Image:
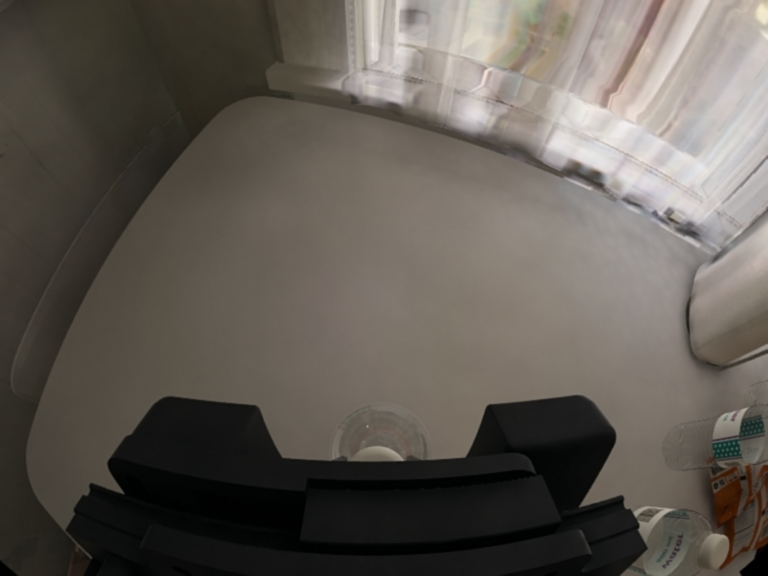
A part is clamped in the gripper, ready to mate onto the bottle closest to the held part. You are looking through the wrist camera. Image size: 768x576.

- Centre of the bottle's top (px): (381, 455)
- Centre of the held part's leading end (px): (376, 475)
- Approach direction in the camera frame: [-0.02, 0.42, 0.91]
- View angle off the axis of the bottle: 2 degrees
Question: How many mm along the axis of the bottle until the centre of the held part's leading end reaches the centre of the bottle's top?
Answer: Unclear when looking along the axis: about 0 to 12 mm. A look from the side would settle it.
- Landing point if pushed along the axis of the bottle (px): (376, 474)
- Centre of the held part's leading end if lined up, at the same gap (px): (381, 455)
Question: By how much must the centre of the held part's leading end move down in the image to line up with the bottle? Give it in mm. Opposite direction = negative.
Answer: -9.7
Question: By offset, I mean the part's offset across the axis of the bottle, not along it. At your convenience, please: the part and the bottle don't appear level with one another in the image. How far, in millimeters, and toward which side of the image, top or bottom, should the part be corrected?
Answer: Toward the top, 9.7 mm
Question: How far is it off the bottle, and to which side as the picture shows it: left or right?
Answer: 2.3 mm to the left
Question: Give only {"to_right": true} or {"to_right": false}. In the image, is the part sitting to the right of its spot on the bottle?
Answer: {"to_right": false}
